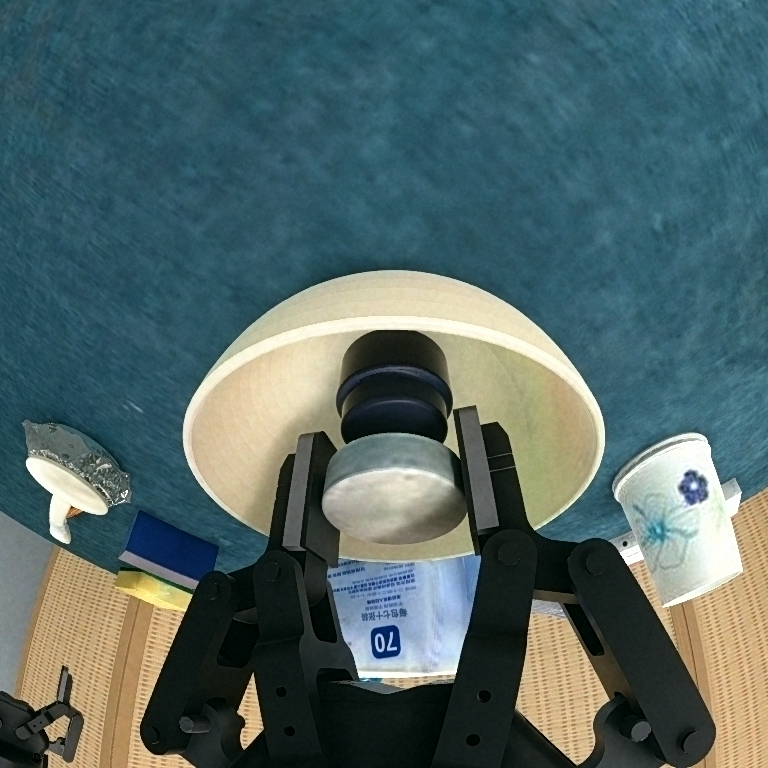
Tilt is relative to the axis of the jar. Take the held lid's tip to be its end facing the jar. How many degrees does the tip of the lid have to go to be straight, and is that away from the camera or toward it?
5°, toward the camera
